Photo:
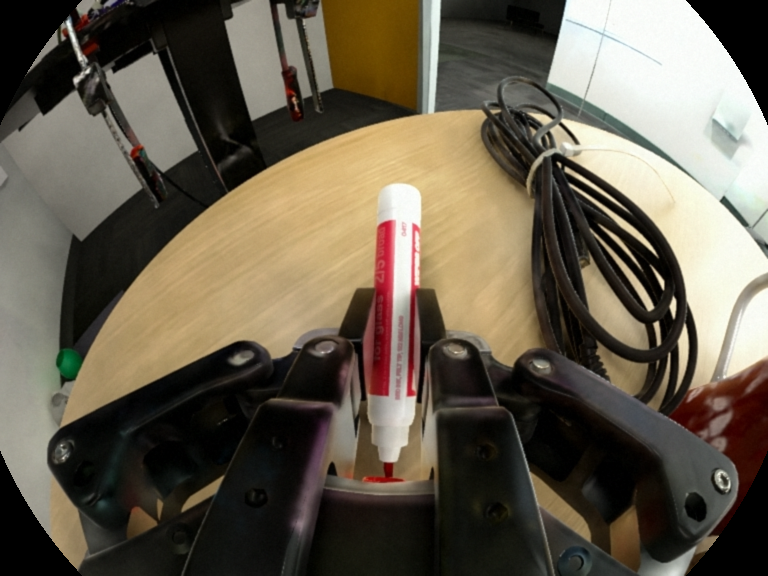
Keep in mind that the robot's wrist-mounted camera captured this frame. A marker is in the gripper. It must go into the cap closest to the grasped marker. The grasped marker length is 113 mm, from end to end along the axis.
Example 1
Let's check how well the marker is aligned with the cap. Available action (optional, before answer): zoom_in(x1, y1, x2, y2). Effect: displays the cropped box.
zoom_in(320, 390, 440, 510)
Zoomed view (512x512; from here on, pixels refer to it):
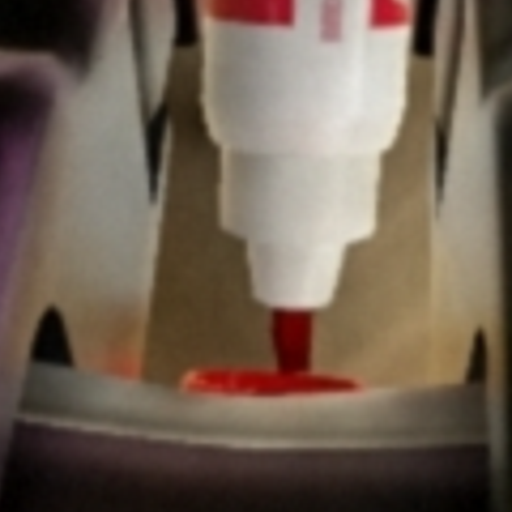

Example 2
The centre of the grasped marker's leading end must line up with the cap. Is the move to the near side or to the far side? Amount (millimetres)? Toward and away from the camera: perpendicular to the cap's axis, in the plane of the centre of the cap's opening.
Can't tell exactly from this view: probably between 4.0 mm to the near side and 10.0 mm to the far side. I'd look again from closer, or from another side.
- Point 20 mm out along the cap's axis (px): (285, 160)
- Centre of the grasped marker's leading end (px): (291, 368)
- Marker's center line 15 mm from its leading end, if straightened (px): (298, 201)
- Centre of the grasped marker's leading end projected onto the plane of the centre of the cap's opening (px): (290, 383)
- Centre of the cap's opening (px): (275, 383)
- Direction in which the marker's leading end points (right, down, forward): [-0.05, 0.96, -0.29]
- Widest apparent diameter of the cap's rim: 166 px
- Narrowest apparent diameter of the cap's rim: 18 px

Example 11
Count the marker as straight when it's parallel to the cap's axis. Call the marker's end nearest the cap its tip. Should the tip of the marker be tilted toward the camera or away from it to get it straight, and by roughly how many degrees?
Toward the camera, 15°

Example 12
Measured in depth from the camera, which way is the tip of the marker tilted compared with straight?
Away from the camera
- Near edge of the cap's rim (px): (274, 393)
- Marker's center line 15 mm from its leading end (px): (300, 206)
